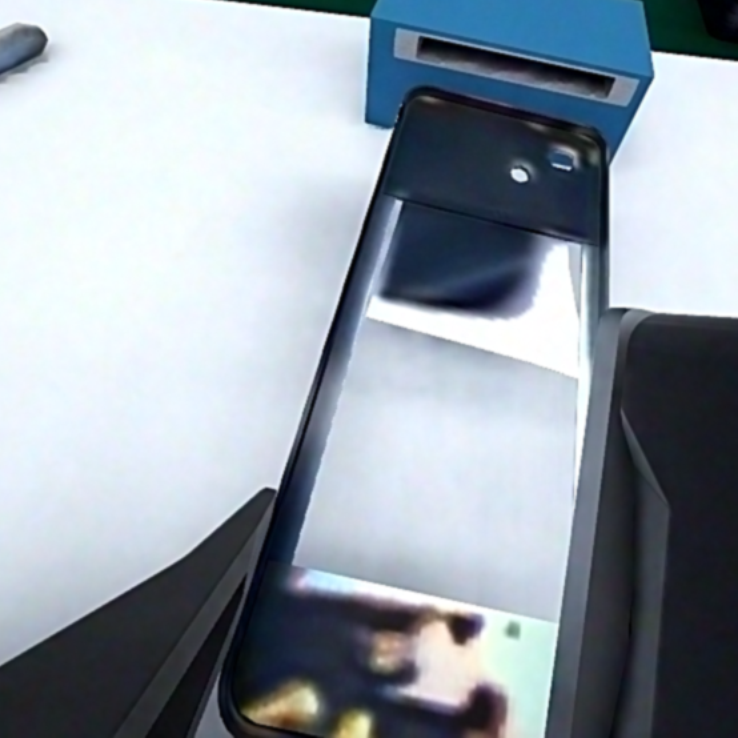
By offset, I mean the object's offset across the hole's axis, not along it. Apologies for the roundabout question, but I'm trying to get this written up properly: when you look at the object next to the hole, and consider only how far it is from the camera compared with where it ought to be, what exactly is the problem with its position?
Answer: It's too close to the camera
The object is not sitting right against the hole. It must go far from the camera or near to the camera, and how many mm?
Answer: Far from the camera, by 3.0 mm.
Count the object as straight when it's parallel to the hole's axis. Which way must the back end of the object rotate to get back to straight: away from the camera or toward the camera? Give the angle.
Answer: Toward the camera, 6°
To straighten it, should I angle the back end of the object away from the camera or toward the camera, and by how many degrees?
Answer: Toward the camera, 6 degrees
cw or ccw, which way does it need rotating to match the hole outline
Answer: ccw
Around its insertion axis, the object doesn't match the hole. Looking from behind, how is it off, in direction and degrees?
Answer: Clockwise by 3°
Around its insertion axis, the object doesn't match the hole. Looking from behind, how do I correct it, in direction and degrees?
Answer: Counter-clockwise by 3°
